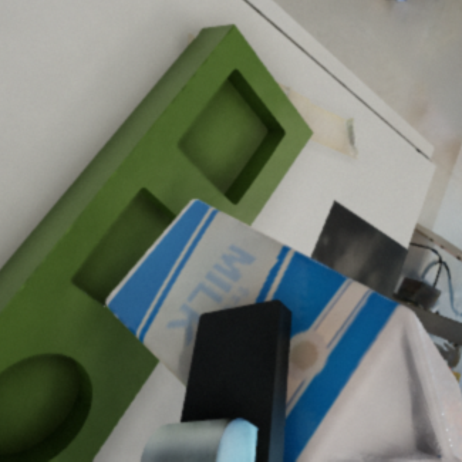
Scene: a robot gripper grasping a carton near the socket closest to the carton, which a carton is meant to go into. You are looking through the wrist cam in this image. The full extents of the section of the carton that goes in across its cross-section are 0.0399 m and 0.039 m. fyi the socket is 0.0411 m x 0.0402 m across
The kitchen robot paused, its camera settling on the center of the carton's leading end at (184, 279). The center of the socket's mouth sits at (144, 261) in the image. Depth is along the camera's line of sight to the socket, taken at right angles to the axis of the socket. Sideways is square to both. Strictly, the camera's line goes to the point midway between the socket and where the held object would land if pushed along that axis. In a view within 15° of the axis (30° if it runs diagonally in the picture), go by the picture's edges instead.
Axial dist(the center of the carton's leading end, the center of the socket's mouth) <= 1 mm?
No
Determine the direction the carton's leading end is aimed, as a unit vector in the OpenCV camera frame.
[-0.64, -0.25, 0.72]
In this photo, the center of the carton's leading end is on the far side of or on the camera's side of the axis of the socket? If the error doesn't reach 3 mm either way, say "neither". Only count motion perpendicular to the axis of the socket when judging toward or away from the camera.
Camera's side
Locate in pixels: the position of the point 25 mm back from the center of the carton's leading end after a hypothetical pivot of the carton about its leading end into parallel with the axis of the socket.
(234, 304)
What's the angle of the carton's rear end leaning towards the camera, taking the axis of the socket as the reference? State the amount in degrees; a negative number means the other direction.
-3
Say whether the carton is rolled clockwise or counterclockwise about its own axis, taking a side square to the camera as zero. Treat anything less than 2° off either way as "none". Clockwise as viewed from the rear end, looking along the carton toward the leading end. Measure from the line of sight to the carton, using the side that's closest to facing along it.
Clockwise
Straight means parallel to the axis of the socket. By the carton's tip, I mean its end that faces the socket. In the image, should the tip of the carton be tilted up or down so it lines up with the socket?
down
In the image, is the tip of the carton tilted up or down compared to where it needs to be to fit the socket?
up
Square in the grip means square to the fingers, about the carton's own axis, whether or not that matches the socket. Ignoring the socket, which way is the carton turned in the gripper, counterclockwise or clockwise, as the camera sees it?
It's turned clockwise in the gripper.
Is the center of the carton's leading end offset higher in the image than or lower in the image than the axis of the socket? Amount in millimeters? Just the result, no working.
1.0 mm higher
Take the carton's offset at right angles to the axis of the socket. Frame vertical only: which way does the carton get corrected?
Toward the bottom
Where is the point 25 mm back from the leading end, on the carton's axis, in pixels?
(232, 314)
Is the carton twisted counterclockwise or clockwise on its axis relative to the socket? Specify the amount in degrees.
2° clockwise
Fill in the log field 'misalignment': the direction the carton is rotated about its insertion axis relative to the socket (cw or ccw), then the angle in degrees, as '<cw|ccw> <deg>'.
cw 2
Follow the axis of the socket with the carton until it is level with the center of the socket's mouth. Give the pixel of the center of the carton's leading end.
(131, 251)
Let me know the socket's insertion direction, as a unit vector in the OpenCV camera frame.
[-0.66, -0.14, 0.74]
